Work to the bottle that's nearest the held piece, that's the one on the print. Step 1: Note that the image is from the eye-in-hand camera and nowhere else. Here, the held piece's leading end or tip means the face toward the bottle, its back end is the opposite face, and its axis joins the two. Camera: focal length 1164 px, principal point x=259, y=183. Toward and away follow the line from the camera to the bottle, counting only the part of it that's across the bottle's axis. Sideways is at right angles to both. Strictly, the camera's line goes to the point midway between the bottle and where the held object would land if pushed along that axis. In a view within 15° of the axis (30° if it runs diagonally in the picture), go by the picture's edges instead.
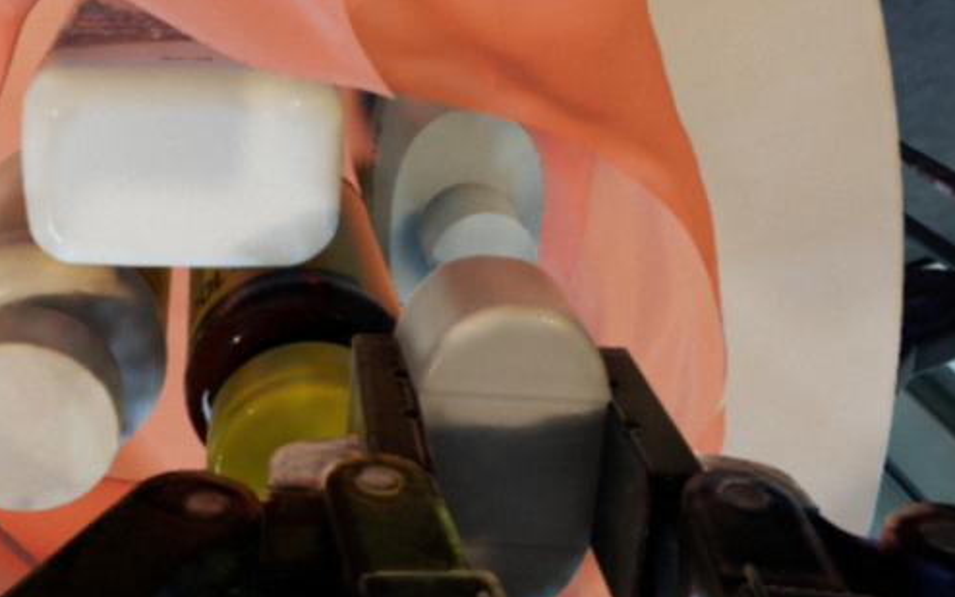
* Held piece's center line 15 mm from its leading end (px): x=496, y=451
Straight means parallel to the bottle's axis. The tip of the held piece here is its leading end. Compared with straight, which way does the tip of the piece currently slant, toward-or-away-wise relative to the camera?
Away from the camera
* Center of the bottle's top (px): x=483, y=261
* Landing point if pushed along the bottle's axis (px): x=436, y=293
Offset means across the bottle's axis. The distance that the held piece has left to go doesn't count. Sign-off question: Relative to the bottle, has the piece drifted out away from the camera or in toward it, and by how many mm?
Out away from the camera, 2 mm
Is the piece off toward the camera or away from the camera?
away from the camera
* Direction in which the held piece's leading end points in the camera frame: [0.02, -0.26, 0.96]
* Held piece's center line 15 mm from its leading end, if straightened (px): x=501, y=462
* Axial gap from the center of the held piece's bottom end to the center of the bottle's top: 34 mm
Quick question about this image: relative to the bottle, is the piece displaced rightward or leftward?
It's displaced leftward.
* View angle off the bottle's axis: 29°
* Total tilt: 7°
